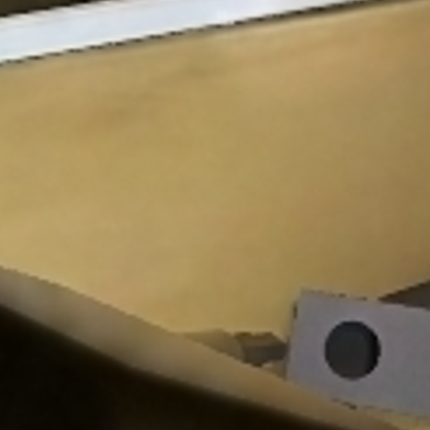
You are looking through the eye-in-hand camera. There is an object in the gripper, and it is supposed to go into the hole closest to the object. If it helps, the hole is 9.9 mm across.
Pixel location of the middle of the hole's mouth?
[351, 350]

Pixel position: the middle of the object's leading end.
[283, 347]

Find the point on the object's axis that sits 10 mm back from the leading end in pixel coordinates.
[254, 351]

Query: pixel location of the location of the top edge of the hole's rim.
[356, 321]

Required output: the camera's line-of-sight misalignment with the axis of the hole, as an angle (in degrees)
20.8

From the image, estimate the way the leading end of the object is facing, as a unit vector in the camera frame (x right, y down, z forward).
[0.62, 0.03, 0.78]

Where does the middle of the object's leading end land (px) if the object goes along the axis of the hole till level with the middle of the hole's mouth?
[309, 351]

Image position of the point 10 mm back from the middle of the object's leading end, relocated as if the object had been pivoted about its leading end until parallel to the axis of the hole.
[259, 343]

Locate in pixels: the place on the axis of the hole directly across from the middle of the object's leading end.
[326, 345]

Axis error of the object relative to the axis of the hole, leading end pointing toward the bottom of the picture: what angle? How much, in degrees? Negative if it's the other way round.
-8.4

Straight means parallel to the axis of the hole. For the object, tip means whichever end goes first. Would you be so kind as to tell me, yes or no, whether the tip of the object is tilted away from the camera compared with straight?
No

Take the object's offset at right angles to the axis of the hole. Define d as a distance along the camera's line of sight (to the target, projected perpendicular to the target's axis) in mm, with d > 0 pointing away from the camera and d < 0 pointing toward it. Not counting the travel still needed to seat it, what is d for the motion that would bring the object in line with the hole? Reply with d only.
-7

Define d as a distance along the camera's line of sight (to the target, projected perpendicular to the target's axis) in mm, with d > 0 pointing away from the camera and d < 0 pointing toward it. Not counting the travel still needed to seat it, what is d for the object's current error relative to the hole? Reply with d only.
7

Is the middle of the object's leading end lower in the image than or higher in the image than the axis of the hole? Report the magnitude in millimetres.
1 mm lower

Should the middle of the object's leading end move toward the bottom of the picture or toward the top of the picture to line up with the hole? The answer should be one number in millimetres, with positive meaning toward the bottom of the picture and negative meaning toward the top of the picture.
-1
